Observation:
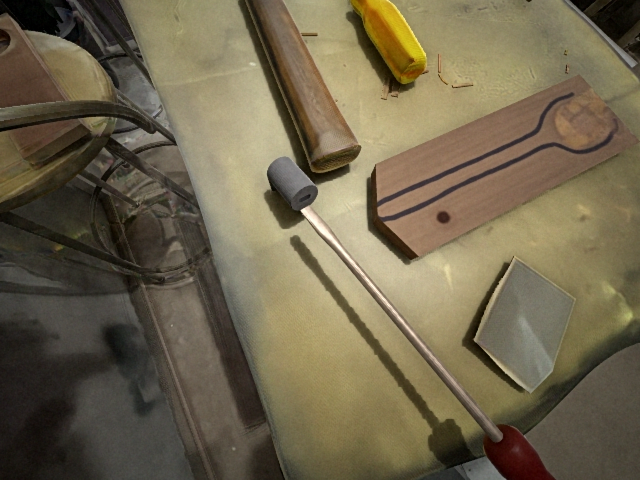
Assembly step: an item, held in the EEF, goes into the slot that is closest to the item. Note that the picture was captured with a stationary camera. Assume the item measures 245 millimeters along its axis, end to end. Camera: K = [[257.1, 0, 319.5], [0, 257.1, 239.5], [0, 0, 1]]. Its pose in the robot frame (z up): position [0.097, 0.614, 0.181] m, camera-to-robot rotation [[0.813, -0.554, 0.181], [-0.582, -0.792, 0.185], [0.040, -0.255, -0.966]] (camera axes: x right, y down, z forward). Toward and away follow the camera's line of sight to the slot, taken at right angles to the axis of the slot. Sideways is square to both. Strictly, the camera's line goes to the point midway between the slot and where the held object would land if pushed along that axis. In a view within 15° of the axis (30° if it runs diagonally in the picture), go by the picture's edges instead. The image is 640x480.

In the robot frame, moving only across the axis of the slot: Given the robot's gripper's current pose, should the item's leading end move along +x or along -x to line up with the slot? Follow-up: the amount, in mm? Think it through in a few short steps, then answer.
Move right ≈ 4.0 mm, along [0.97, 0.06, 0.24]
Move farther from the camera ≈ 6.4 mm, along [0.25, -0.24, -0.94]
x: 4.0 × 0.97 + 6.4 × 0.25 = 5.5 mm
=> +x, 5.5 mm

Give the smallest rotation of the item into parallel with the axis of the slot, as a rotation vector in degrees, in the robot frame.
[-11, -1, -3]

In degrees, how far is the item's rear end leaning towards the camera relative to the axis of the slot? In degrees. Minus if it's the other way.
-11

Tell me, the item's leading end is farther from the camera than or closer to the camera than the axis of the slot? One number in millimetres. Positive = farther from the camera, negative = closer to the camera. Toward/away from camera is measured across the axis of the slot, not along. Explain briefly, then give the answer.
Leading end at (304, 208), slot at (304, 198)
Gap along the axis ≈ 9.7 mm
Pushed straight in, it lands at (296, 198)
Its miss has a component of 5.8 px closer to the camera
Scale that way ≈ 0.91 px/mm
Offset = 5.8 / 0.91 = 6.4 mm
=> -6.4

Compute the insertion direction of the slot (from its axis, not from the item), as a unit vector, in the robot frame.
[0.00, 0.97, -0.25]

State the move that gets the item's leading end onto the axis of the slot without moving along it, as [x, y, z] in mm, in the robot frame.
[5.5, -1.3, -5.0]

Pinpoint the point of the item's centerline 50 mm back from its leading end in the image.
(358, 272)

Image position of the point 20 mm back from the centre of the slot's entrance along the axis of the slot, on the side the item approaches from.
(322, 219)

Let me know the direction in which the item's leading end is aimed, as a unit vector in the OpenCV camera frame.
[-0.62, -0.75, 0.23]

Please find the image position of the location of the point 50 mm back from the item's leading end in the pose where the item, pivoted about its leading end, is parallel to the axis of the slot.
(357, 270)

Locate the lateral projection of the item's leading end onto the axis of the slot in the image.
(313, 208)
